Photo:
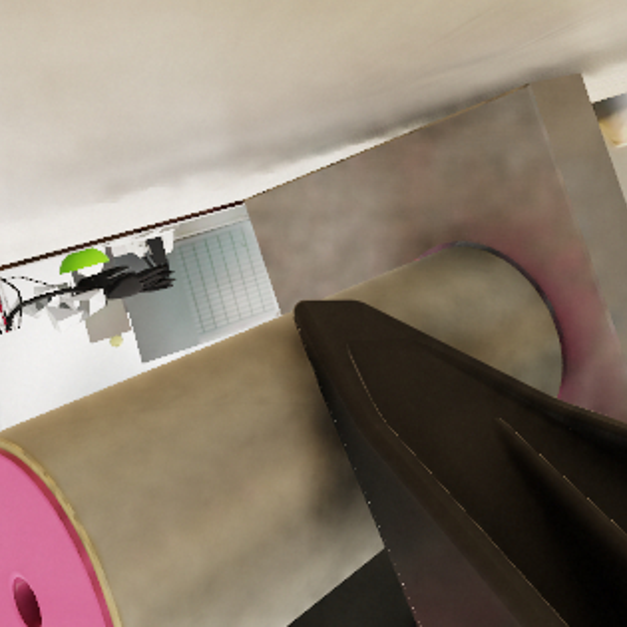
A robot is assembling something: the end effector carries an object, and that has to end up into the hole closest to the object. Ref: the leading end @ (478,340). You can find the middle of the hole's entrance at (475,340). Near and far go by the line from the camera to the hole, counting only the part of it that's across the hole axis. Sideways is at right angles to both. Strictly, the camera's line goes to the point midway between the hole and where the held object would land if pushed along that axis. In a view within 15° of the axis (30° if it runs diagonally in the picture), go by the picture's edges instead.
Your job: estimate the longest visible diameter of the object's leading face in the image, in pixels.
200 px
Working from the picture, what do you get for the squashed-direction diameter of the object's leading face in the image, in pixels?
147 px
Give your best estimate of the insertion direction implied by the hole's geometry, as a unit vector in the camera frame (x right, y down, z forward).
[0.57, -0.16, 0.80]
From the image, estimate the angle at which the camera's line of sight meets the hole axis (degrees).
40 degrees
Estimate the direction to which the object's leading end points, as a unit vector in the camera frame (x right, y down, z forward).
[0.60, -0.15, 0.78]
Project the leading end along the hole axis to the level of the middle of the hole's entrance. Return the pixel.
(482,338)
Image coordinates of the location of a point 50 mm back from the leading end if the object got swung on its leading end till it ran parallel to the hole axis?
(321,440)
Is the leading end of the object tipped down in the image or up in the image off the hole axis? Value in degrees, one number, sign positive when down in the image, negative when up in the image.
1
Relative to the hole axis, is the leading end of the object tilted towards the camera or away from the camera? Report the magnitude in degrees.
Towards, 2 degrees
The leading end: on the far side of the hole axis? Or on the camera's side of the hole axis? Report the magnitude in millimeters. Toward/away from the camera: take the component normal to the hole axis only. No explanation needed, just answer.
Camera's side, 2.0 mm
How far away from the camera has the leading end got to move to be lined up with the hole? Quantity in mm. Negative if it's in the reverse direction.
2.0
